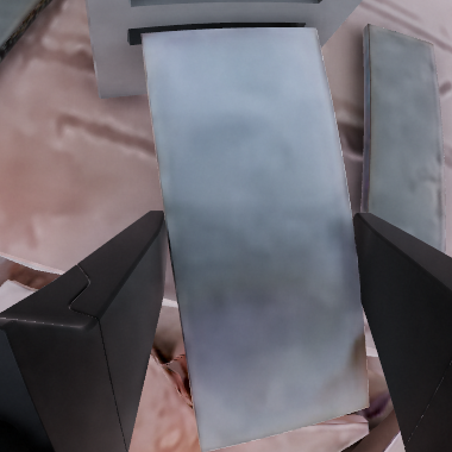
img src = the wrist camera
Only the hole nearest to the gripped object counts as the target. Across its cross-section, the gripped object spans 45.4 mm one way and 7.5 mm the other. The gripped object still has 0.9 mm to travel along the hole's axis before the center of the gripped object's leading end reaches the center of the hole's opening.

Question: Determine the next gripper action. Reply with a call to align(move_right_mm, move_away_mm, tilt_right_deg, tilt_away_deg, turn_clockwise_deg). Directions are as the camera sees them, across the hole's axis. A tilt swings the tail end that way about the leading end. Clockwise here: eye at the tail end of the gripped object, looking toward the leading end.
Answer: align(-2.8, -0.1, 1, -1, 3)

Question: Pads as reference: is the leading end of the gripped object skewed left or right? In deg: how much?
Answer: 9° left

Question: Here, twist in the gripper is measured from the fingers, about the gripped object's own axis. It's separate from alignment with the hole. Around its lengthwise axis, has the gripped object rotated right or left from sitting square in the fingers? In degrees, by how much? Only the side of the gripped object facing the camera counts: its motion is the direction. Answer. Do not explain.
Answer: 8° right

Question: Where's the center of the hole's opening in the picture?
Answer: (218, 31)

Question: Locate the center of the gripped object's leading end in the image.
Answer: (229, 32)

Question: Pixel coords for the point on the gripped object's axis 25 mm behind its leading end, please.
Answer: (246, 123)

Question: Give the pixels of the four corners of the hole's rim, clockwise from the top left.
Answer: (127, 28), (307, 22), (295, 38), (126, 45)

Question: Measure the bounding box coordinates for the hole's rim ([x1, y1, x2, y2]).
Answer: [126, 22, 307, 45]

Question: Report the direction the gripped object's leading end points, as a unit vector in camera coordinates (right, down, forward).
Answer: [-0.14, -0.99, 0.07]

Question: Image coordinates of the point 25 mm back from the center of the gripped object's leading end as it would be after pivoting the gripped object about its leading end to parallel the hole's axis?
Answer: (247, 122)

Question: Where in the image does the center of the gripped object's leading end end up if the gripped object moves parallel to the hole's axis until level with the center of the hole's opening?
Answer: (229, 29)

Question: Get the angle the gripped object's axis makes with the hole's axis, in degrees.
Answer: 1
